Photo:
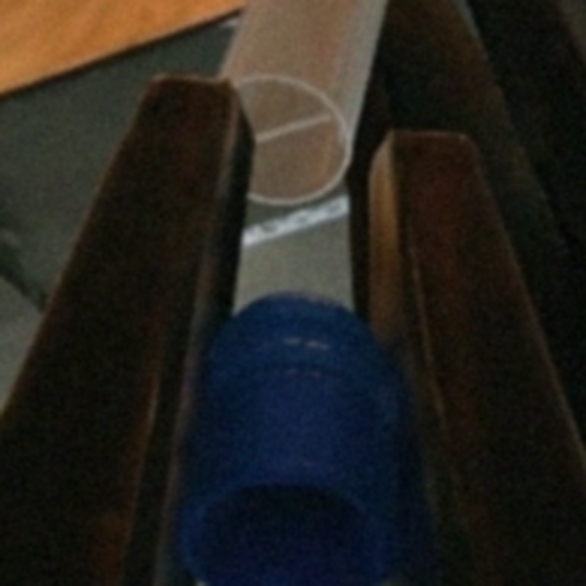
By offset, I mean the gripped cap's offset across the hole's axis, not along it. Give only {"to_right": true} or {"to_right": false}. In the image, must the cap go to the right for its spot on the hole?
{"to_right": false}
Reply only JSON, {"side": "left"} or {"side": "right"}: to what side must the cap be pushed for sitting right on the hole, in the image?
{"side": "left"}
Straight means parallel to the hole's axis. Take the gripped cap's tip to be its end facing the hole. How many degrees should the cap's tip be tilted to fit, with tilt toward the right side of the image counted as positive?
8°
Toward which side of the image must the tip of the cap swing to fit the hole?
Right
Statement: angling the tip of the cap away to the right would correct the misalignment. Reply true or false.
true
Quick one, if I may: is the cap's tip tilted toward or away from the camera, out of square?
Toward
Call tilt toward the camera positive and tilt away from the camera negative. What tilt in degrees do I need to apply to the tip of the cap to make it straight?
-4°
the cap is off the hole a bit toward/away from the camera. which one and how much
toward, 3.1 mm
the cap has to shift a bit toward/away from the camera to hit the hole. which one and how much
away, 3.1 mm
